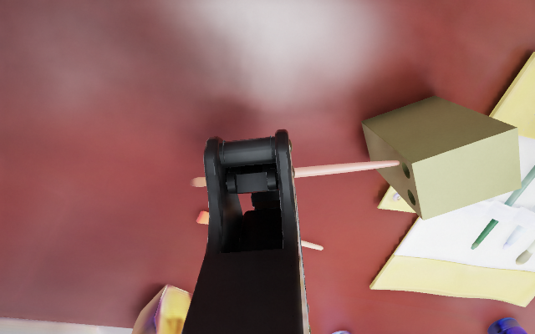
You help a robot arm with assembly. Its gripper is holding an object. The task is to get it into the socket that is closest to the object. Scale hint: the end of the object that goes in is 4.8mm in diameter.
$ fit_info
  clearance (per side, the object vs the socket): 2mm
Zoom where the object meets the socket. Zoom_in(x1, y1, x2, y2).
zoom_in(330, 100, 430, 200)
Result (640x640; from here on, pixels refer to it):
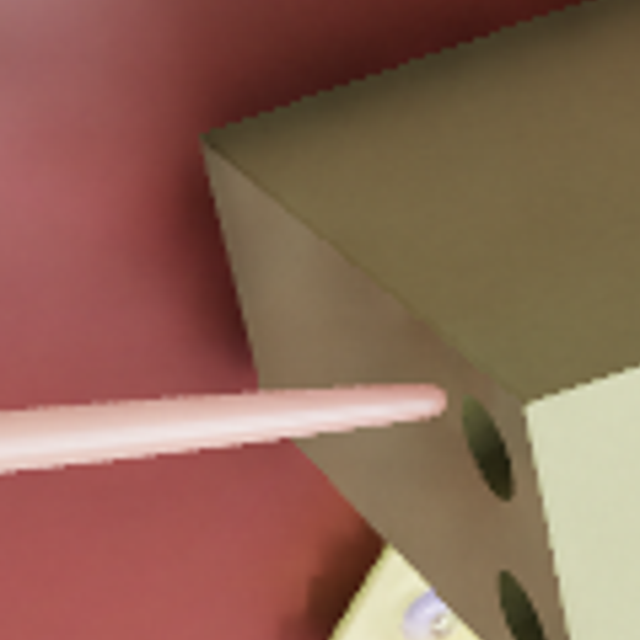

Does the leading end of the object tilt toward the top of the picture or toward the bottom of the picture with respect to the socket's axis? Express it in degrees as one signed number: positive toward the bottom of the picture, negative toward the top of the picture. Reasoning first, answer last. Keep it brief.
Leading end at (441, 399)
30 mm back along its center line: (55, 437)
If it were straight, that would be at (75, 523)
The difference has a component of 88.2 px toward the top of the picture
At about 12.57 px/mm, that's 88.2 / 12.57 = 7.0 mm
Its back end leans asin(7.0 / 30) = 13° that way, so its leading end points toward the bottom of the picture
Answer: 13

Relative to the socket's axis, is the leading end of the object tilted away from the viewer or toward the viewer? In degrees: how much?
0 deg

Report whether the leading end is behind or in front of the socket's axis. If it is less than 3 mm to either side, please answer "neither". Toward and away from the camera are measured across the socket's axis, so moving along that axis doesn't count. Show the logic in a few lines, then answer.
Leading end at (441, 399), socket at (487, 448)
Gap along the axis ≈ 1.4 mm
Pushed straight in, it lands at (458, 393)
Its miss has a component of 6.1 px away from the viewer
Scale that way ≈ 3.87 px/mm
Offset = 6.1 / 3.87 = 1.6 mm
Answer: neither

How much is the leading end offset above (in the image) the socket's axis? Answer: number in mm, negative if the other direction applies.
4.8

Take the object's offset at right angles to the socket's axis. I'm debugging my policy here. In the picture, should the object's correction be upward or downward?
Downward
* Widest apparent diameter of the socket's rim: 112 px
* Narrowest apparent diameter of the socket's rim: 34 px
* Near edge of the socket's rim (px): (504, 443)
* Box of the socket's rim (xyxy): [461, 395, 514, 500]
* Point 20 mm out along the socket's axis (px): (239, 532)
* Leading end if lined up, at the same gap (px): (469, 454)
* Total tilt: 14 deg
